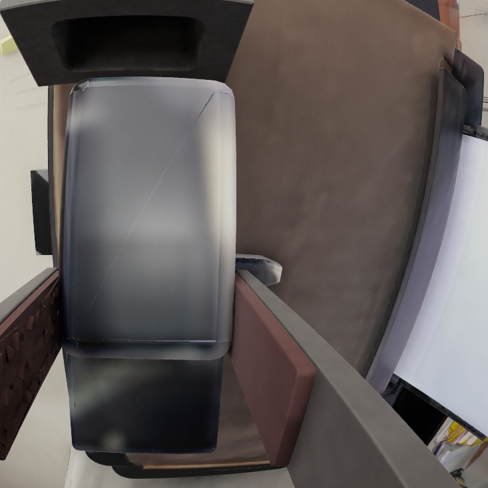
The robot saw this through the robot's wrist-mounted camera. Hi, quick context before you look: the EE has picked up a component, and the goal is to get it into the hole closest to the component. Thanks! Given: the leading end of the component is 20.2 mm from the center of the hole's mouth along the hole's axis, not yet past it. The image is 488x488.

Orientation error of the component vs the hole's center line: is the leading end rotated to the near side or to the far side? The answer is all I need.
Near side

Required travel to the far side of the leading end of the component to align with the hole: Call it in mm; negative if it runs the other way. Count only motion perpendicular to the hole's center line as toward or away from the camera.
-0.4

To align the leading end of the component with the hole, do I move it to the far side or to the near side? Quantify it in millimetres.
Near side, 0.4 mm

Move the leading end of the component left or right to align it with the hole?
Left

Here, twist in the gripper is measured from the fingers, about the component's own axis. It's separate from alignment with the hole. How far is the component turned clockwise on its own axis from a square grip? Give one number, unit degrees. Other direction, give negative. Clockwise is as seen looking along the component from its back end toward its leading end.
0

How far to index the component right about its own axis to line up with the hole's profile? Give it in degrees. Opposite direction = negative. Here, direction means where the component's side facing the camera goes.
1

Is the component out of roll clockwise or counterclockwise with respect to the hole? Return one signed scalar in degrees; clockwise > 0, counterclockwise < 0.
-1
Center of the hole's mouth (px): (128, 45)
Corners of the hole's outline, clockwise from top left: (46, 22), (207, 18), (196, 72), (65, 73)
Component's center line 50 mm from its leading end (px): (147, 258)
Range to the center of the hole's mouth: 12.0 cm
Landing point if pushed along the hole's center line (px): (154, 46)
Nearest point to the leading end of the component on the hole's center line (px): (124, 92)
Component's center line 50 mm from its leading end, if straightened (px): (148, 256)
